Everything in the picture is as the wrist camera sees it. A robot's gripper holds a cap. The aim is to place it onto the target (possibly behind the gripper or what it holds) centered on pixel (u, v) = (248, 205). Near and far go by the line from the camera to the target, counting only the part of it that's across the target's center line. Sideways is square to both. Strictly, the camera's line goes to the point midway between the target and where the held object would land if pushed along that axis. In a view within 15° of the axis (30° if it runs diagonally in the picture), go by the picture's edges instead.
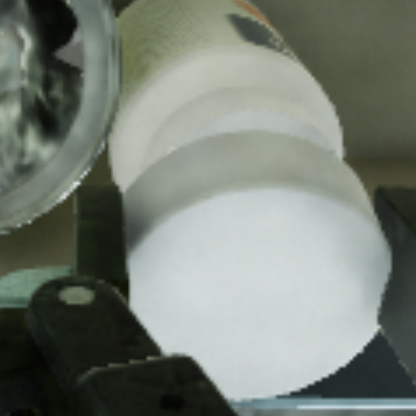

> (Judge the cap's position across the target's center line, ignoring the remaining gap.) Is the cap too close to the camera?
Yes.
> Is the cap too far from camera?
No
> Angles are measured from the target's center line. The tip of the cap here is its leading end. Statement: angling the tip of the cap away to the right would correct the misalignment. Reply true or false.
false
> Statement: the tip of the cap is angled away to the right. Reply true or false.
true
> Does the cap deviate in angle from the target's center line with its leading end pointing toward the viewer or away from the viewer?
toward
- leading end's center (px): (239,242)
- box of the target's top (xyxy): [147, 111, 348, 292]
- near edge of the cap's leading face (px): (192,139)
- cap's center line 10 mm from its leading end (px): (247,279)
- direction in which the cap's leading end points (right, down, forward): [-0.06, -0.54, 0.84]
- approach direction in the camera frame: [-0.10, -0.37, 0.93]
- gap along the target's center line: 25 mm
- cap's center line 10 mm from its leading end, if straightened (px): (250,270)
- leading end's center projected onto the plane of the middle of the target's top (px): (216,185)
